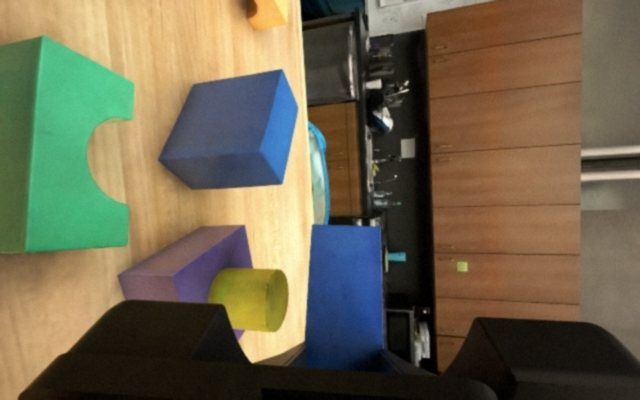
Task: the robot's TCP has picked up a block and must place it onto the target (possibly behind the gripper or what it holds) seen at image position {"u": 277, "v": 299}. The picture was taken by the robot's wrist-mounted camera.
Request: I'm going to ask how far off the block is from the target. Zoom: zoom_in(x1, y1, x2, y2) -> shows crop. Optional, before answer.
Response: zoom_in(190, 150, 440, 400)
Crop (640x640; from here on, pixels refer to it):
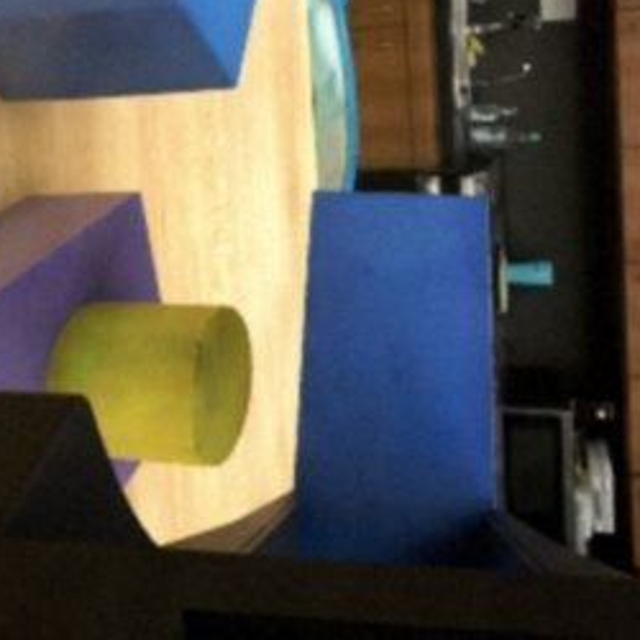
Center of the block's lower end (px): [316, 387]
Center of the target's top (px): [224, 383]
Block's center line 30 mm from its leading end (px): [444, 393]
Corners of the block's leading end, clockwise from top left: [310, 186], [334, 259], [320, 543], [283, 612]
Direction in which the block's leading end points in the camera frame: [-1.00, -0.02, 0.08]
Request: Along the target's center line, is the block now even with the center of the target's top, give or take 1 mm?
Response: No
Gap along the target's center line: 25.3 mm
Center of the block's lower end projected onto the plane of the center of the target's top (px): [217, 382]
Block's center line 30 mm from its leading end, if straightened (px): [443, 394]
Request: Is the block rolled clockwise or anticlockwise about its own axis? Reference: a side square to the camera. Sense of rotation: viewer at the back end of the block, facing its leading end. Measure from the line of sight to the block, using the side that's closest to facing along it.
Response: Clockwise
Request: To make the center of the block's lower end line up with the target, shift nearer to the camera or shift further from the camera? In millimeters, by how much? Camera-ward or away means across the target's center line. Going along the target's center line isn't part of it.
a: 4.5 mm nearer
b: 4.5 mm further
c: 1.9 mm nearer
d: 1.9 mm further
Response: b
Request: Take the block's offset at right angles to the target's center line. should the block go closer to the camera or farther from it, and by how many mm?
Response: farther from the camera, 4.5 mm
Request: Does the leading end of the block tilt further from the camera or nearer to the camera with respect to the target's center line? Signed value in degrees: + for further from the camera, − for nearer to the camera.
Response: -12.1
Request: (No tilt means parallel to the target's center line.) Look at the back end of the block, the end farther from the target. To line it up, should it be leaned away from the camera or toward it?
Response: Toward it
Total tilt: 12.1°
